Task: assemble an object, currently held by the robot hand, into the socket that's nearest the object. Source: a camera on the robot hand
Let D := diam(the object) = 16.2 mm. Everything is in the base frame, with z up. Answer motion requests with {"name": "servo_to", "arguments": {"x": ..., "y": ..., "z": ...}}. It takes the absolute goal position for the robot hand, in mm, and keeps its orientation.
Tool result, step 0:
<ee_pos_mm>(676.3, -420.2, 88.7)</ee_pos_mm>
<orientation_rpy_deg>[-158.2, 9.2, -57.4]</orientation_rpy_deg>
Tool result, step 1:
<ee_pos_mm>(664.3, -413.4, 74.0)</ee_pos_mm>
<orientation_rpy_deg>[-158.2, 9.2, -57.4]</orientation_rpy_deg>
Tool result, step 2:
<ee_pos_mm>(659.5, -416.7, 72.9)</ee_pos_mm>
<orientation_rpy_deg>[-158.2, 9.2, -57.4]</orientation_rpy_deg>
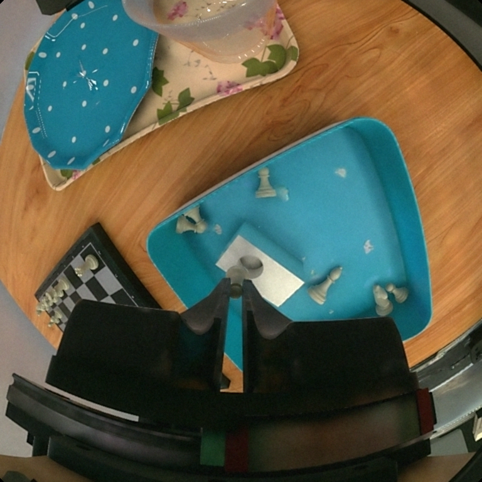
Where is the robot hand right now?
(659.5, -416.7, 72.9)
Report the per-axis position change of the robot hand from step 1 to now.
(-4.8, -3.3, -1.1)
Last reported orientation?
[-158.2, 9.2, -57.4]
